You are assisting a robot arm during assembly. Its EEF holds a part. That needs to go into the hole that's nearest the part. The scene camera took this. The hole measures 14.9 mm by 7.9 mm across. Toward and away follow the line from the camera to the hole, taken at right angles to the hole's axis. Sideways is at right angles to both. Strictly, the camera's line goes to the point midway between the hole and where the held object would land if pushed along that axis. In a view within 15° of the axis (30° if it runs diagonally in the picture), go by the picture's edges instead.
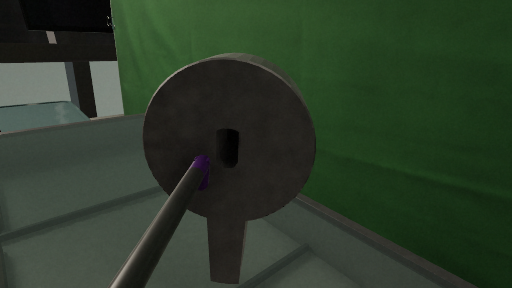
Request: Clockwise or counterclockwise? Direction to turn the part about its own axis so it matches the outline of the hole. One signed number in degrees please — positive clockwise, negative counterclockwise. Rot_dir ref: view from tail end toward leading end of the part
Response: -3
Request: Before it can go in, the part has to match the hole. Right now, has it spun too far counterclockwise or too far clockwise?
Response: clockwise
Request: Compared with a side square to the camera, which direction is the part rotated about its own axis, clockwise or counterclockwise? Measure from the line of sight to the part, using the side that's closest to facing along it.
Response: Counterclockwise
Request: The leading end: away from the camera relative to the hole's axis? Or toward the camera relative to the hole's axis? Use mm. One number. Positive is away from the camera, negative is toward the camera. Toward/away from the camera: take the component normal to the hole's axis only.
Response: 8.4
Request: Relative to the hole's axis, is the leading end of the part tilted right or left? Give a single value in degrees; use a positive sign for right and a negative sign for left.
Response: 0
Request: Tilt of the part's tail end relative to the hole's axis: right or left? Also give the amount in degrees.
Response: 0°
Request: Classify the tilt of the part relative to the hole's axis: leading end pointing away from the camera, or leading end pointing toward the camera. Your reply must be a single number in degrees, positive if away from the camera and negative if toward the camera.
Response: 0
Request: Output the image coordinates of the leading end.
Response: [203, 170]
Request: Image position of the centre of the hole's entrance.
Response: [227, 148]
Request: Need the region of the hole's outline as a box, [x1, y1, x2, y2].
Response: [216, 128, 238, 168]
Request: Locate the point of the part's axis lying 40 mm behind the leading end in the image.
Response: [157, 250]
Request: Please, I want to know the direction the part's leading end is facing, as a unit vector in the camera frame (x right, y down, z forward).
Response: [0.08, -0.35, 0.93]
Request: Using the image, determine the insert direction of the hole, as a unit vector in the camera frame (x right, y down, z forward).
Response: [0.08, -0.35, 0.93]
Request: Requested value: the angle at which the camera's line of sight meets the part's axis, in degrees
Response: 30°
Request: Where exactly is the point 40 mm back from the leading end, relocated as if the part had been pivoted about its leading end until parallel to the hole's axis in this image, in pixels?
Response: [157, 249]
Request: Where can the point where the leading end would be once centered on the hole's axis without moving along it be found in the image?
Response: [224, 155]
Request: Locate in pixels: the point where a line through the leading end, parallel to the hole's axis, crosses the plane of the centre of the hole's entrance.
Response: [207, 162]
